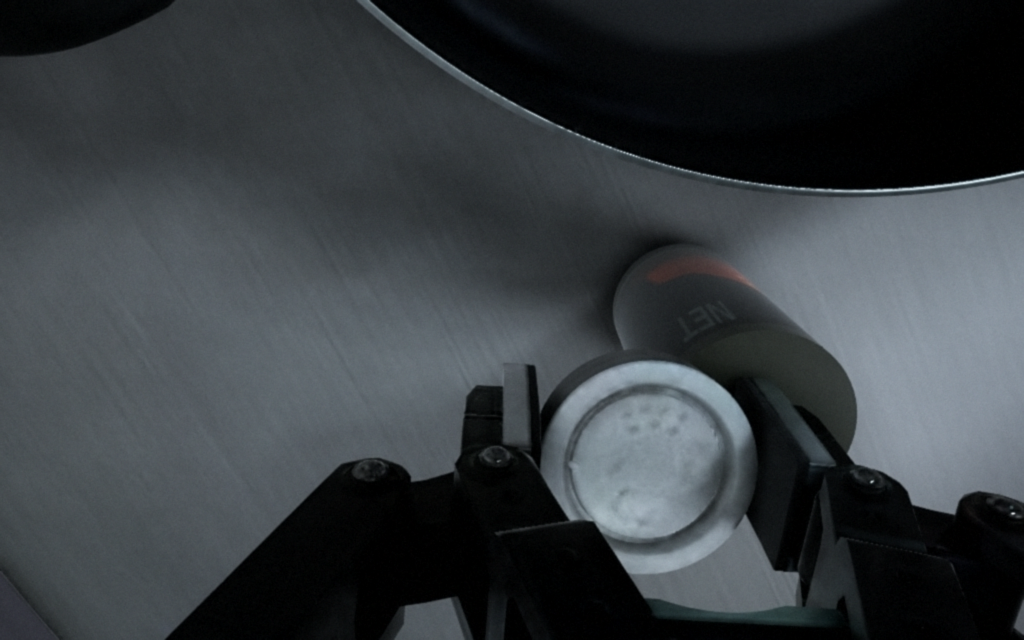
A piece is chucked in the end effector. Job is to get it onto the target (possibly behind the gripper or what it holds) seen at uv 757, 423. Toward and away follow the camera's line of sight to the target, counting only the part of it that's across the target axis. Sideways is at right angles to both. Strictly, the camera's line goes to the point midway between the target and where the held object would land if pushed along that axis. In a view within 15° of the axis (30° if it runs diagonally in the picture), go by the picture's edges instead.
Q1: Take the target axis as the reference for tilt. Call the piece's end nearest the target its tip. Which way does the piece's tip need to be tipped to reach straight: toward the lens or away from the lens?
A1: Toward the lens, by 6°.
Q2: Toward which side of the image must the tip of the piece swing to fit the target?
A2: Right
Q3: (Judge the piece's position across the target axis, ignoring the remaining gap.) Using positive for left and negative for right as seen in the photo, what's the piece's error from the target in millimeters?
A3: +25 mm
